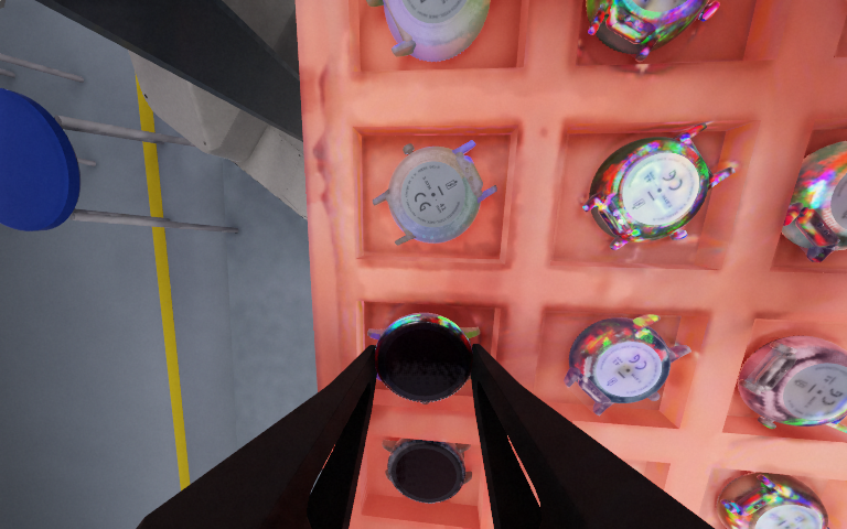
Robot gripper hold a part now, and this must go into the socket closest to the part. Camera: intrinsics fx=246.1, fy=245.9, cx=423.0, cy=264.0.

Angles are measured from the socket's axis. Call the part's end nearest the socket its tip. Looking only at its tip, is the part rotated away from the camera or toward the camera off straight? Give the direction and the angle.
Toward the camera, 3°

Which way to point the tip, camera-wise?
Away from the camera.

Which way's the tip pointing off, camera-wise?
Toward the camera.

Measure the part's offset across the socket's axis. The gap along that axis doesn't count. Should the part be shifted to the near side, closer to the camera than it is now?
No

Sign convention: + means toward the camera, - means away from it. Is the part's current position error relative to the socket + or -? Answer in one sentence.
The error is +.

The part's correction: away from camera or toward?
Away from the camera.

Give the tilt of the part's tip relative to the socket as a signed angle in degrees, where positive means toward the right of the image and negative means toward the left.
-4°

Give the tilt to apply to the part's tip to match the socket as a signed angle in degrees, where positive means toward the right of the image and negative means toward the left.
+4°

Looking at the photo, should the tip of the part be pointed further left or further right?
It should be pointed further right.
